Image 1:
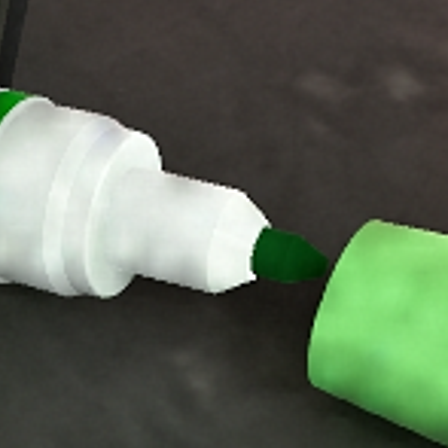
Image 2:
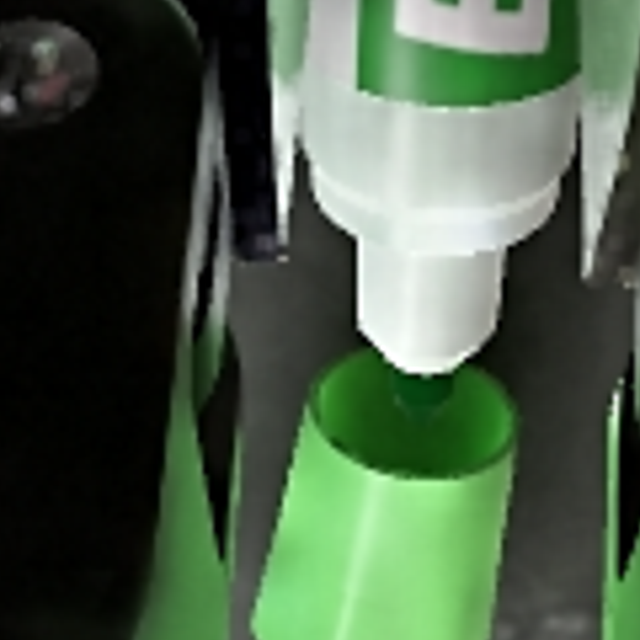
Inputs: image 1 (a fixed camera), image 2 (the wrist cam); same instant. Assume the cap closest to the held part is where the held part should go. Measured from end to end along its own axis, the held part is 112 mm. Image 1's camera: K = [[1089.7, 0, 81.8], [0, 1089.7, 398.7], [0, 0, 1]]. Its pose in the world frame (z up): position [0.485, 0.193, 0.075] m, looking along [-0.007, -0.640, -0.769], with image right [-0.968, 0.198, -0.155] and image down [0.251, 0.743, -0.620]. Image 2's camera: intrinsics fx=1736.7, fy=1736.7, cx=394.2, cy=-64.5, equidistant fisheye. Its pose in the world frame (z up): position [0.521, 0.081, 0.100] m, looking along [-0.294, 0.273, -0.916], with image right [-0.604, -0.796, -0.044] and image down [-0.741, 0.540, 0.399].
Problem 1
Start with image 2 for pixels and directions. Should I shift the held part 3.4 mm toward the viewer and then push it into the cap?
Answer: No. That move goes the wrong way. Tilt the held part's back end 6° to the right, pivoting on its leading end. Move the held part 3.4 mm away from the viewer. Then slide it straight in.
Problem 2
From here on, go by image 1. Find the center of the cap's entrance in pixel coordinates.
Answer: (346, 304)
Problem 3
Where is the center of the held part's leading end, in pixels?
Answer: (325, 267)
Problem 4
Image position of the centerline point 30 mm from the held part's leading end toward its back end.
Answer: (25, 192)
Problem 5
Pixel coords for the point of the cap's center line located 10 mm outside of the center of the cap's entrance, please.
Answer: (244, 270)
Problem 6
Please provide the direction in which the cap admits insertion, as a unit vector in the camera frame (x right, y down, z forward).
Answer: [0.82, 0.35, -0.45]
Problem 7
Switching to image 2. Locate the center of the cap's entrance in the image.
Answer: (414, 409)
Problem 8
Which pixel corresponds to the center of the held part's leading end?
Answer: (420, 418)
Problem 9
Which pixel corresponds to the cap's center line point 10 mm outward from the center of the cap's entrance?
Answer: (436, 297)
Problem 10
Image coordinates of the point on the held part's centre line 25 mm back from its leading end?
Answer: (439, 105)
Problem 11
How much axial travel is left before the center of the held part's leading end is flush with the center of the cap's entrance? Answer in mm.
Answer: 2.1 mm
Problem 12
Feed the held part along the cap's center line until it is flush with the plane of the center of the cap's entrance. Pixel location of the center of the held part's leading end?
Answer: (415, 441)
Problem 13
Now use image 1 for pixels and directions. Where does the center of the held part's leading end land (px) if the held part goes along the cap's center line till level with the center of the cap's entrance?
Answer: (348, 274)
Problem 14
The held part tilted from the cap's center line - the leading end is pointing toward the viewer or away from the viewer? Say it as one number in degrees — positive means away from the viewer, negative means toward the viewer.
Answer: 4
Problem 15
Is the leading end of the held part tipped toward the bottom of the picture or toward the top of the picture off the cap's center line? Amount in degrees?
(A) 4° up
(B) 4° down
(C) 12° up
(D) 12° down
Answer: A
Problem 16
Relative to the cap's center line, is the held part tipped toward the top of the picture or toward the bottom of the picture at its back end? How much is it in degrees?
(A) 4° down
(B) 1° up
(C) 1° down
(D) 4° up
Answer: A
